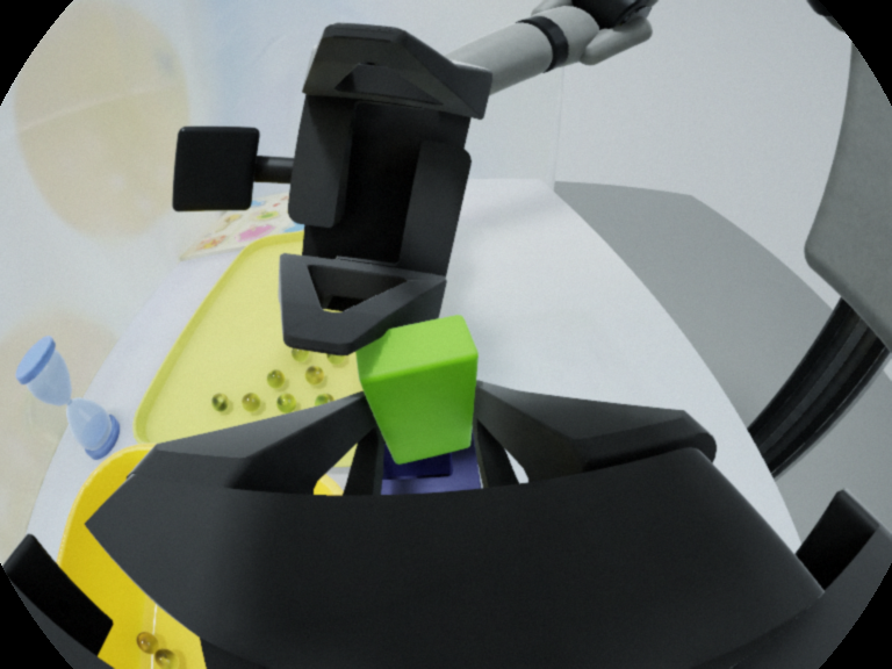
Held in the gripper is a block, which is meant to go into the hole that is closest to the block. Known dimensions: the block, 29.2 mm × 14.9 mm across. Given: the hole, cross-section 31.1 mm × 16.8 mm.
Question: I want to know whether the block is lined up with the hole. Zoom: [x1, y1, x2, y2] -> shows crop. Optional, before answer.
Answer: [320, 230, 630, 540]
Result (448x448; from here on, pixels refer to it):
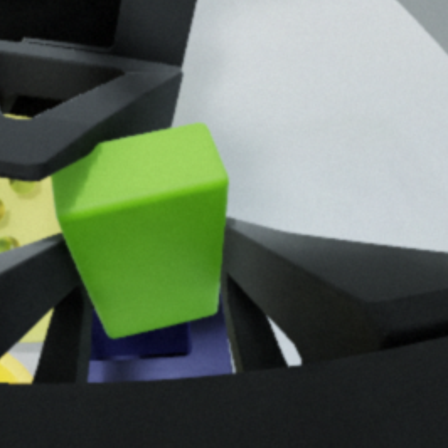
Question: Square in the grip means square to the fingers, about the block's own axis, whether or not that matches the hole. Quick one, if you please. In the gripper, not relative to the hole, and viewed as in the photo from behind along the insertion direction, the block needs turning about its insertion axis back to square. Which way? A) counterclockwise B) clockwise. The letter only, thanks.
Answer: B
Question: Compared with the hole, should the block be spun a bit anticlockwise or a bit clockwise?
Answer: clockwise
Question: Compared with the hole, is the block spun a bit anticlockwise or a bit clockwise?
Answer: anticlockwise
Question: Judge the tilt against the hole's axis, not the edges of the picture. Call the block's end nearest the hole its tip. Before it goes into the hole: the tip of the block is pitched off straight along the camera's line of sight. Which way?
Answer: Away from the lens
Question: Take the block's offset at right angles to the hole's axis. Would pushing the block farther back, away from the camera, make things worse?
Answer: Yes
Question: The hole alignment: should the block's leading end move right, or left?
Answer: left
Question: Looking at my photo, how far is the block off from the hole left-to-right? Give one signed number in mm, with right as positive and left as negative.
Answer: +7.7 mm
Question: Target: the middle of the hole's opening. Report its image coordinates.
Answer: (133, 332)
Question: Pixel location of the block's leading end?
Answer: (157, 304)
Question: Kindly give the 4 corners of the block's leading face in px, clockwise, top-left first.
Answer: (99, 292), (203, 267), (218, 315), (109, 341)
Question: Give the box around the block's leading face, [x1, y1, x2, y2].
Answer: [99, 267, 218, 341]
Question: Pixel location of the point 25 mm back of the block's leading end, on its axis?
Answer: (150, 259)
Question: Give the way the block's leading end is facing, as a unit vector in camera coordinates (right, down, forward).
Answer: [0.02, 0.65, 0.76]
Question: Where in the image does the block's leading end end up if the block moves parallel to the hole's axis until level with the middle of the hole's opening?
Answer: (159, 321)
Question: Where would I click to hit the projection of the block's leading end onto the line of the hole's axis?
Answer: (129, 315)
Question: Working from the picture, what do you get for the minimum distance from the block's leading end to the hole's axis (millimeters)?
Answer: 8.0
